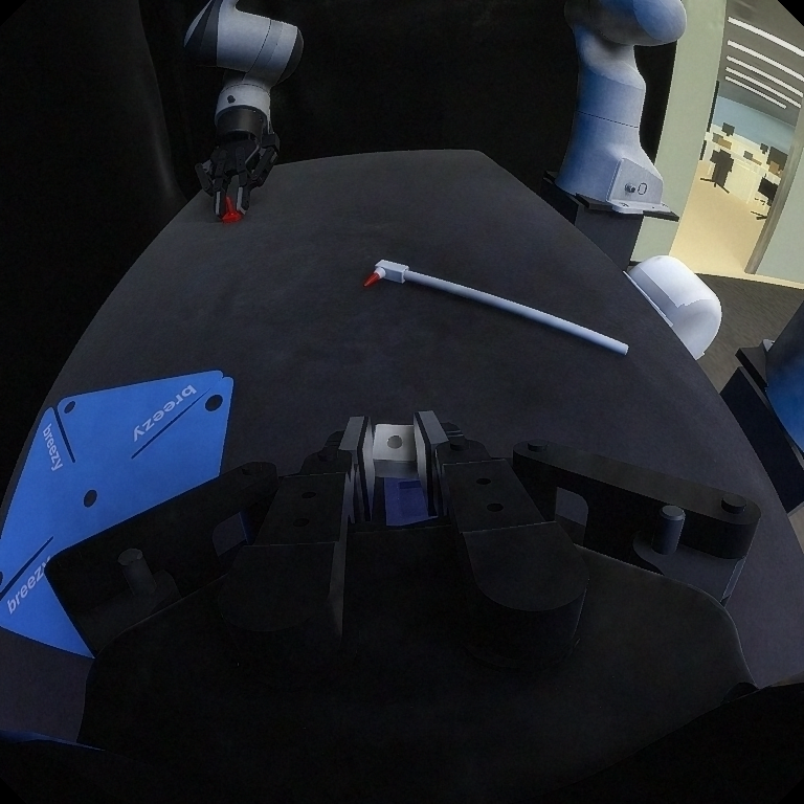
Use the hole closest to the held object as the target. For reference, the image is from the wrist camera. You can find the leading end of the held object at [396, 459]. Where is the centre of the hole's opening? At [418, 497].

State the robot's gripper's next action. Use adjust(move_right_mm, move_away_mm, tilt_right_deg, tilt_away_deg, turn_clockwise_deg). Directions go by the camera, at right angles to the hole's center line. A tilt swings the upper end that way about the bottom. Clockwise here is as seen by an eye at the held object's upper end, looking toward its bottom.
adjust(8.2, -3.3, 1, -1, -9)
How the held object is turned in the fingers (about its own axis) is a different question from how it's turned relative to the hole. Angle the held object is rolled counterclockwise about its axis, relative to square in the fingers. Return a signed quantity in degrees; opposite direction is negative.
-9
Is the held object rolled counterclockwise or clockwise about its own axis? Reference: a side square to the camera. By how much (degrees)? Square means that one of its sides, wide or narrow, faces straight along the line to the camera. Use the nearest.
Clockwise, 10°
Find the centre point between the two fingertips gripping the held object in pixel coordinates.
[394, 447]
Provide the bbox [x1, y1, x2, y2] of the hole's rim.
[397, 478, 440, 517]
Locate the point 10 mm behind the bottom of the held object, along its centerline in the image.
[395, 445]
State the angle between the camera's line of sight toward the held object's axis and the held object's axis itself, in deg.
33°
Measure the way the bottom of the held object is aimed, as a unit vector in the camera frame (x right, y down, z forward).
[0.04, 0.66, 0.75]
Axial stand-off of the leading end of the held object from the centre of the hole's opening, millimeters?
27 mm
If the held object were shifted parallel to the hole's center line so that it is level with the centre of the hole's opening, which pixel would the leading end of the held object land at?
[399, 491]
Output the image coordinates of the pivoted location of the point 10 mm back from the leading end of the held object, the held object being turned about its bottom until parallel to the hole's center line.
[395, 445]
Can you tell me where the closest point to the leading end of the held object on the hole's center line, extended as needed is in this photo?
[418, 466]
